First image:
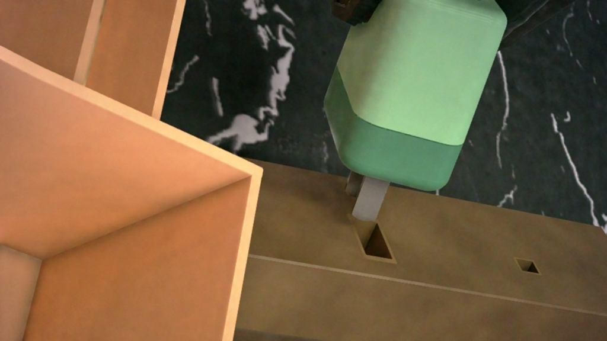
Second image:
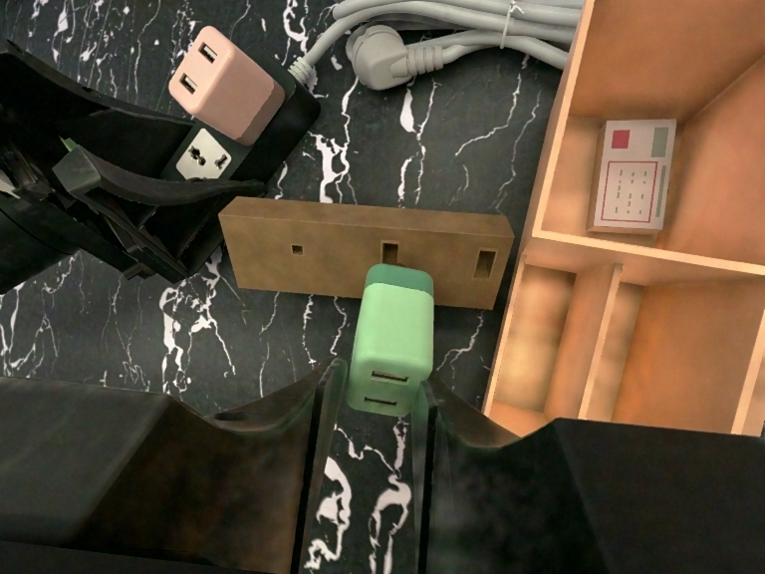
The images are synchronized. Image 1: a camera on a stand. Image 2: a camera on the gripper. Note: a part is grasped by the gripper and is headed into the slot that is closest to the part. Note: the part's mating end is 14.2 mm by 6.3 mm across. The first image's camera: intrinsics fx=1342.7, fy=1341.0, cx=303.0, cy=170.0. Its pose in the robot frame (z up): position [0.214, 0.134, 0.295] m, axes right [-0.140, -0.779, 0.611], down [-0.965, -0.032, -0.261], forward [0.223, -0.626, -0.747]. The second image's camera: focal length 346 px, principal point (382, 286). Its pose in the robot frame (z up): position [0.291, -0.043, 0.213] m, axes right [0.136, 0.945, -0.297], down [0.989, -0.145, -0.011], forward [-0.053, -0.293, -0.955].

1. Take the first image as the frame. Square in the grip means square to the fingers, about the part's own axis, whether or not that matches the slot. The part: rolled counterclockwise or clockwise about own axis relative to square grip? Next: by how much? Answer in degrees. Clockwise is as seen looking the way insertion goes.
Clockwise, 9°
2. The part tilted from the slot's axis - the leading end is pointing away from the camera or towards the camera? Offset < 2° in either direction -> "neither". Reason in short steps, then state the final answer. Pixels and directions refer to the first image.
If it were straight, the part would be seen about 61° from end-on
It's seen about 67° from end-on
Its tail end leans 67 - 61 = 6° away from the camera, so its leading end points towards the camera
=> Towards
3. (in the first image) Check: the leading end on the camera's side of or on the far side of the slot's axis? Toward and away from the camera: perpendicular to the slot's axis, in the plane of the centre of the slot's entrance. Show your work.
The first image: leading end at (358, 207), slot at (371, 238)
The second image: leading end at (395, 273), slot at (389, 257)
Let g be the gap along the axis, d the offset away from the first image's camera, and s the offset to the right in the first image
s ≈ -6.1 mm
In the first image it looks 5.4 mm out along the axis: 0.87 g + 0.5 d + 0.01 s = 5.4
In the second image it looks 7.3 mm out along the axis: 0.54 g + 0.77 d - 0.34 s = 7.3
Solving: g = 4.0 mm, d = 4.0 mm
=> Far side
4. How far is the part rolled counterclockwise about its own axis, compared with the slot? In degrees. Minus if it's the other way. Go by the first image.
-9
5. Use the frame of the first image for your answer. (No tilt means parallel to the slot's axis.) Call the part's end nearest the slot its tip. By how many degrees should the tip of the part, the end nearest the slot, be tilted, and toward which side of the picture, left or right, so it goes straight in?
4° to the left
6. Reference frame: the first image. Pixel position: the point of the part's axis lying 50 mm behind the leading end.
(427, 21)
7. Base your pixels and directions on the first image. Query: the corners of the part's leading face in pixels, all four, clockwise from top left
(342, 192), (366, 198), (374, 223), (350, 217)
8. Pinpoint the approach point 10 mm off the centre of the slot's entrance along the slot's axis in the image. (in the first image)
(386, 205)
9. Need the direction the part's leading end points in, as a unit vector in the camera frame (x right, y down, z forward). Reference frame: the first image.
[-0.31, 0.88, 0.37]
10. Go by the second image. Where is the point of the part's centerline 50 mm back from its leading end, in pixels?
(387, 364)
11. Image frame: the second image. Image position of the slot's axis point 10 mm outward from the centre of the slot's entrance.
(388, 269)
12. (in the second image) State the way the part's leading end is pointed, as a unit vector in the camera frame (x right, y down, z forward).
[0.09, -0.70, 0.71]
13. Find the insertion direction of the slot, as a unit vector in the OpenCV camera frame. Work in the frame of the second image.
[0.09, -0.61, 0.79]
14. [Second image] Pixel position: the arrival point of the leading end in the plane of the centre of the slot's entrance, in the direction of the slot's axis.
(396, 269)
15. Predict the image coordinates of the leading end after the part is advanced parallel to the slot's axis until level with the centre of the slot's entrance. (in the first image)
(352, 220)
